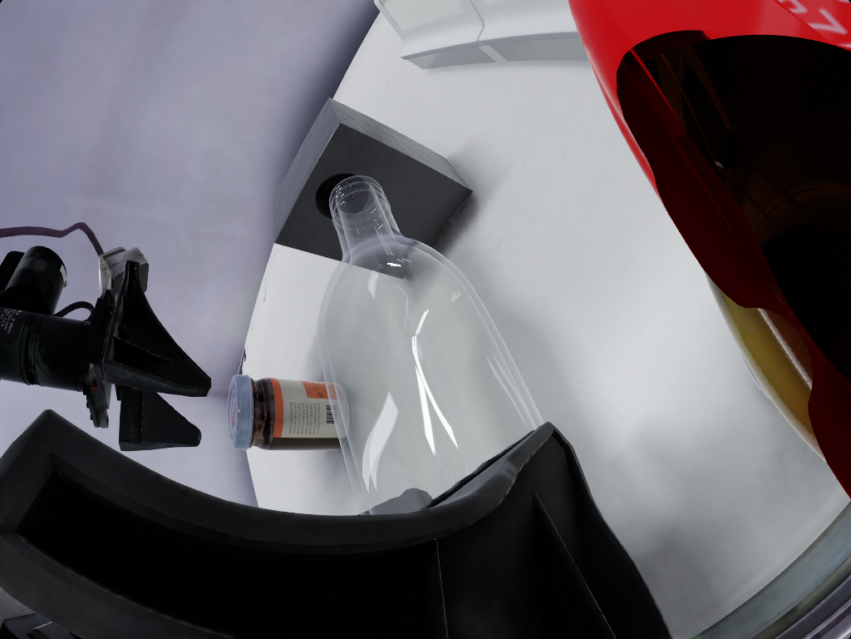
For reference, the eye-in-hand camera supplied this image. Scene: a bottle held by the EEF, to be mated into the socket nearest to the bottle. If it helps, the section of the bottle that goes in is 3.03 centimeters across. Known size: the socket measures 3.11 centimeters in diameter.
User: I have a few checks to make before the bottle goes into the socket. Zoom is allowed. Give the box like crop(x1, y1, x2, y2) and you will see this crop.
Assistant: crop(240, 100, 520, 380)
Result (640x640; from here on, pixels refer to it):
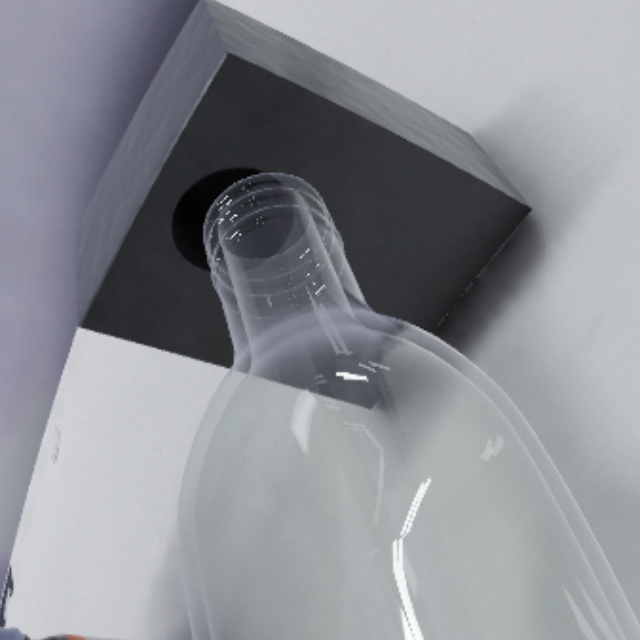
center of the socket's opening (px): (233, 222)
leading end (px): (263, 221)
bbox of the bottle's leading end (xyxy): [202, 170, 322, 269]
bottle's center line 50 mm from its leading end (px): (314, 367)
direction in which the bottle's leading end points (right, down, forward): [-0.33, -0.80, 0.51]
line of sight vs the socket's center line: 32 degrees
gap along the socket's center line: 10 mm
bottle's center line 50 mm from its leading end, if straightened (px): (311, 353)
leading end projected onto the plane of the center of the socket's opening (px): (256, 200)
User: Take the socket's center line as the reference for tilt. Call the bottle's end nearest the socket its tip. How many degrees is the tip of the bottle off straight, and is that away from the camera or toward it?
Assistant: 5°, toward the camera
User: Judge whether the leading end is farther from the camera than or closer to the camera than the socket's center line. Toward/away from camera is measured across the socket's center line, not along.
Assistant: closer
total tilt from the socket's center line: 5 degrees
